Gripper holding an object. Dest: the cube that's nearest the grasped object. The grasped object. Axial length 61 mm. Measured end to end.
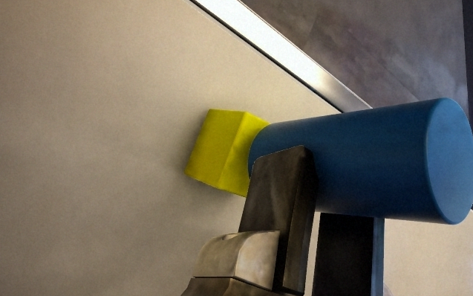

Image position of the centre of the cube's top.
(262, 161)

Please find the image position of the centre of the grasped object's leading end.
(279, 164)

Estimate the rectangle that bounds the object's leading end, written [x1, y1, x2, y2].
[246, 122, 308, 207]

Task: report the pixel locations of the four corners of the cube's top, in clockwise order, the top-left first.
(246, 110), (301, 138), (277, 208), (216, 188)

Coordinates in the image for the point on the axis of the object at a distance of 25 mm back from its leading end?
(336, 163)

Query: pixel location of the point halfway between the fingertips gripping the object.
(322, 177)

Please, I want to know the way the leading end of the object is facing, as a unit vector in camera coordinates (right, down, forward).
[-0.69, 0.09, 0.71]

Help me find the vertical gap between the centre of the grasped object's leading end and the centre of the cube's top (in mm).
6

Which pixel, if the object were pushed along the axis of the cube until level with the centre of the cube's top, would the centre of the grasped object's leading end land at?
(270, 162)

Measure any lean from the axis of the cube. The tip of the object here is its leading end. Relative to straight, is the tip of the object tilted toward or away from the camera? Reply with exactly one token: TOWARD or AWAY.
TOWARD

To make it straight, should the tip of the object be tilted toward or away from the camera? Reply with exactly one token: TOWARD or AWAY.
AWAY

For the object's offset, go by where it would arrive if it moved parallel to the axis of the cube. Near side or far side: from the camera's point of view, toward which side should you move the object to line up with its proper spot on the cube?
Near side

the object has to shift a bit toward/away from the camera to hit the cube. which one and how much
toward, 4 mm
